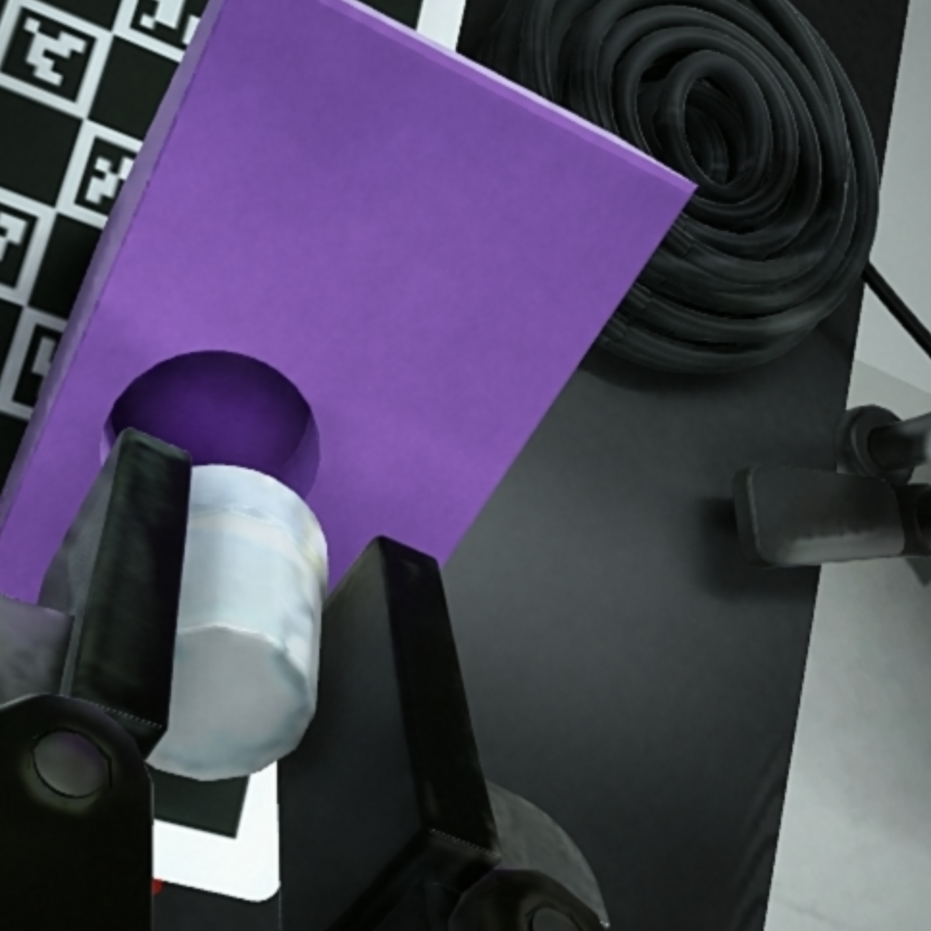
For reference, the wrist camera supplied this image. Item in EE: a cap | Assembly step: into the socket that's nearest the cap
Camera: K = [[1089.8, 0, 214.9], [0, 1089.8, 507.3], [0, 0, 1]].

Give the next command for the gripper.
Move the cap 3.5 mm closer to the camera. Then guide it straight in.

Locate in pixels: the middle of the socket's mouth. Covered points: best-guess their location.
(210, 454)

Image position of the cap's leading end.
(214, 561)

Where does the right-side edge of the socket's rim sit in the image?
(322, 453)

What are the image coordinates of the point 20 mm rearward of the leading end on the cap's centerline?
(213, 680)

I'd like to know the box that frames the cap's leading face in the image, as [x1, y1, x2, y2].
[101, 461, 327, 651]

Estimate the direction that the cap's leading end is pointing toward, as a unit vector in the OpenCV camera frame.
[0.00, -0.51, 0.86]

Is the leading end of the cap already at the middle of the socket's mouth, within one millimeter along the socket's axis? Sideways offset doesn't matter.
no

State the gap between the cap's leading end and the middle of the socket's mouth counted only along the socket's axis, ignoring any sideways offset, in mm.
19.0 mm

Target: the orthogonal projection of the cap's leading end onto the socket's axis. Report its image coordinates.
(211, 534)

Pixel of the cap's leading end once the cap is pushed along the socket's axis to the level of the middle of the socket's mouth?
(212, 479)

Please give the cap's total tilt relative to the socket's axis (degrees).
1 deg
